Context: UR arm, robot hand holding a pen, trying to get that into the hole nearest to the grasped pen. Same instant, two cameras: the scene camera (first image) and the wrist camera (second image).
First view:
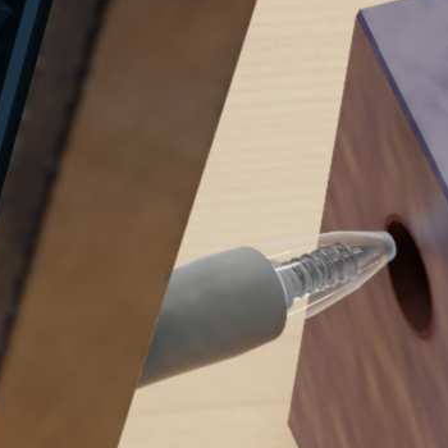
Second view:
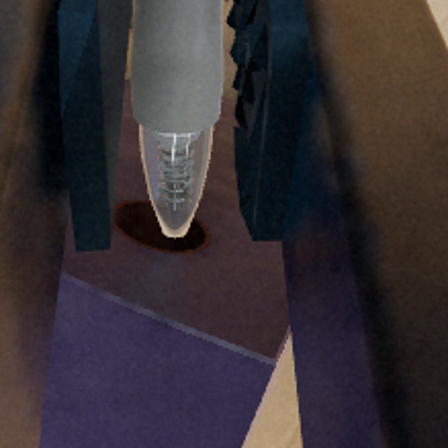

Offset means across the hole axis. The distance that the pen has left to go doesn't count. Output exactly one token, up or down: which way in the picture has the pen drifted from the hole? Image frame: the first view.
up

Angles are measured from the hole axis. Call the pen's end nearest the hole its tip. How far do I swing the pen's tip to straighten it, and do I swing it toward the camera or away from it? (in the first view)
15°, toward the camera

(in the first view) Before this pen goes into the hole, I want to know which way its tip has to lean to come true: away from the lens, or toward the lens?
Toward the lens

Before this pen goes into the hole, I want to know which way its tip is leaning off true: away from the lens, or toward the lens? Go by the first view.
Away from the lens

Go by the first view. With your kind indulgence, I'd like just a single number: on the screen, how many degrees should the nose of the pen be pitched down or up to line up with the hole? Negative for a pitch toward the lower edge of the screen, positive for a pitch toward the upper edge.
-4°

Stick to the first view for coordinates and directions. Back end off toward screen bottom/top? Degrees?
Toward screen bottom, 4°

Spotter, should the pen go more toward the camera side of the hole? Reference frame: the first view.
No
